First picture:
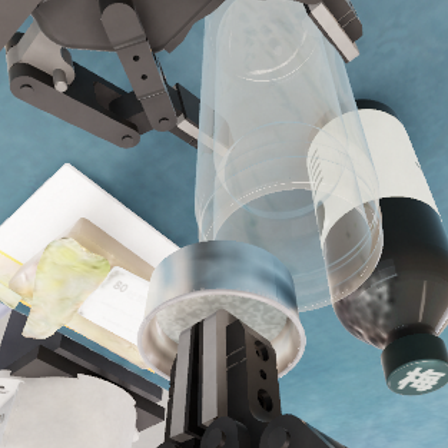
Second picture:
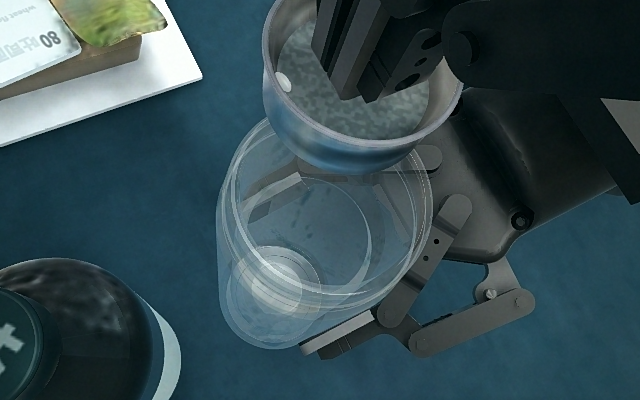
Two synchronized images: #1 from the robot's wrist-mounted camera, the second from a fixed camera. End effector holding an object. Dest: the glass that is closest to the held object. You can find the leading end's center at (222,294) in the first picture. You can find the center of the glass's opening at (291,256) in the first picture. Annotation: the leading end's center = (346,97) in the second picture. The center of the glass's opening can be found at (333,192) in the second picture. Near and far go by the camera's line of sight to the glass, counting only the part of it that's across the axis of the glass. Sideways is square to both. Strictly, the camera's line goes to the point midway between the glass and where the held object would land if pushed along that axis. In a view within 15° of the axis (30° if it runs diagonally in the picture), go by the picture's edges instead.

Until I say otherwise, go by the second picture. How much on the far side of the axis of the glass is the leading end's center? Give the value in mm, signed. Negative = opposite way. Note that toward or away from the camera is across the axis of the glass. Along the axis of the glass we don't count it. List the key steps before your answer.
The second picture: leading end at (346,97), glass at (333,192)
The first picture: leading end at (222,294), glass at (291,256)
Let g be the gap along the axis, d the offset away from the second picture's camera, and s the offset to the right in the second picture
s ≈ -8.8 mm
In the second picture it looks 25.0 mm out along the axis: 0.39 g + 0.92 d + 0.07 s = 25.0
In the first picture it looks 9.2 mm out along the axis: 0.7 g - 0.26 d - 0.67 s = 9.2
Solving: g = 13.0 mm, d = 22.3 mm
=> +22.3

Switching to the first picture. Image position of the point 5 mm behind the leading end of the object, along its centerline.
(222,305)

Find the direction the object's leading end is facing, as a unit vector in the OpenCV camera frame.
[-0.03, -0.79, 0.61]

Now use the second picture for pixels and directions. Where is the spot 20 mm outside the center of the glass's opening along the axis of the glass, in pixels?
(349,165)

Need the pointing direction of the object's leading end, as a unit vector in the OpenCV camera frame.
[-0.18, 0.33, 0.93]

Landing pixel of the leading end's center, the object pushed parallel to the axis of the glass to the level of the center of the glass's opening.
(337,119)

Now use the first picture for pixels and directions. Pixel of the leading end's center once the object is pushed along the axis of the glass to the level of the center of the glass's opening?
(222,265)

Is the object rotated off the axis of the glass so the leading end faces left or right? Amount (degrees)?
0 degrees
